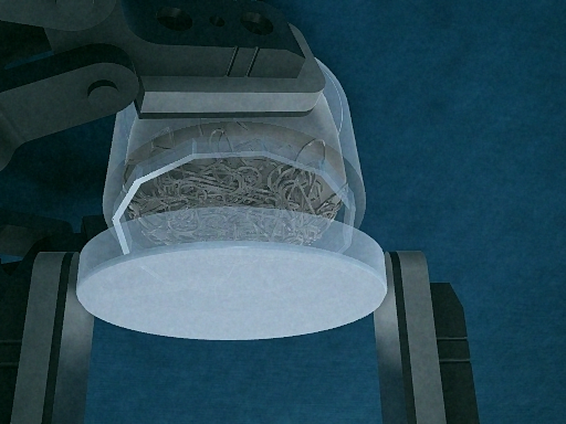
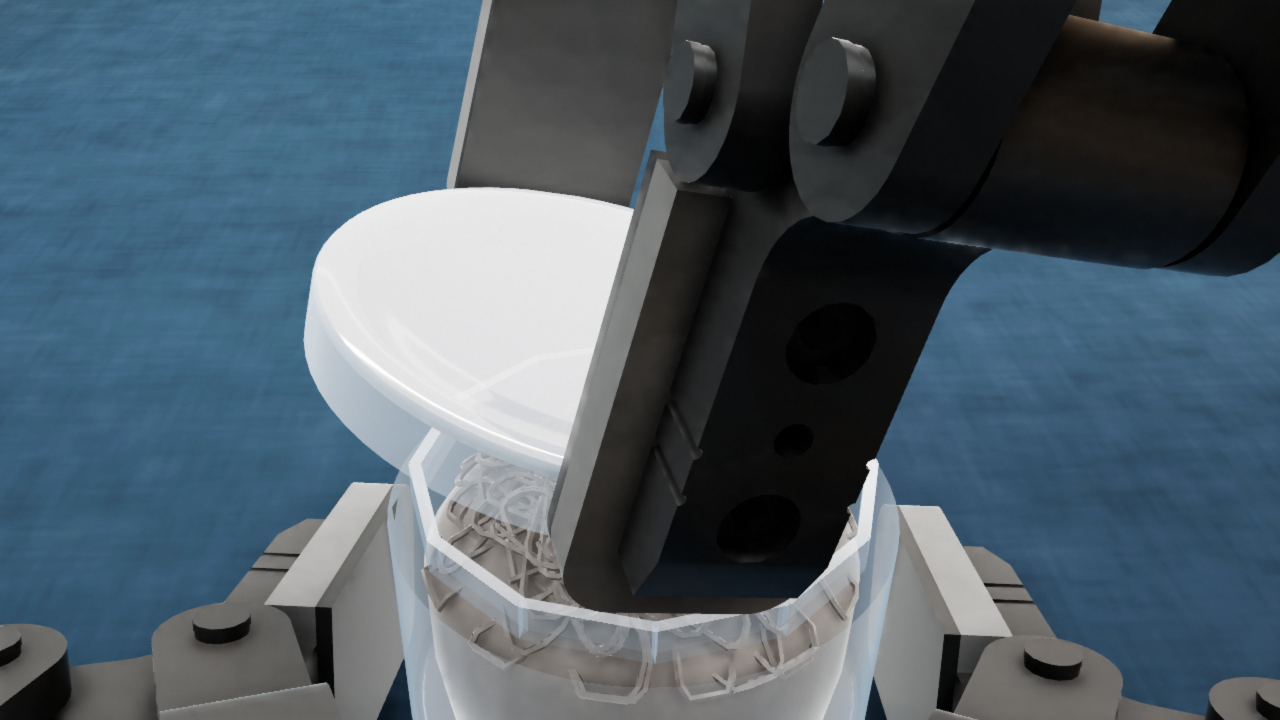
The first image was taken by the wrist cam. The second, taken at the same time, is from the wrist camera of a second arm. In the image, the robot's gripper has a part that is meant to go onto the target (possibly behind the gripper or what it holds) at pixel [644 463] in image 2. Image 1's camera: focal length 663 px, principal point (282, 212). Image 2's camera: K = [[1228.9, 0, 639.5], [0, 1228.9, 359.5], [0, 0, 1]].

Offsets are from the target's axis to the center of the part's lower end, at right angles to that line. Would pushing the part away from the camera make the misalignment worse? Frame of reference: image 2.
No
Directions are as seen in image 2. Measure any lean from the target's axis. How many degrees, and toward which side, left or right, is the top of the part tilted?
13 degrees, right
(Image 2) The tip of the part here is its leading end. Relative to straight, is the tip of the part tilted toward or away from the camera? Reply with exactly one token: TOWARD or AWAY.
TOWARD
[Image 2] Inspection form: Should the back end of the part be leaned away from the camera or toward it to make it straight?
The back end should be leaned 2° toward the camera.
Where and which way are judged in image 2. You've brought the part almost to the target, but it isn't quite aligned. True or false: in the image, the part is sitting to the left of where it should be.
True
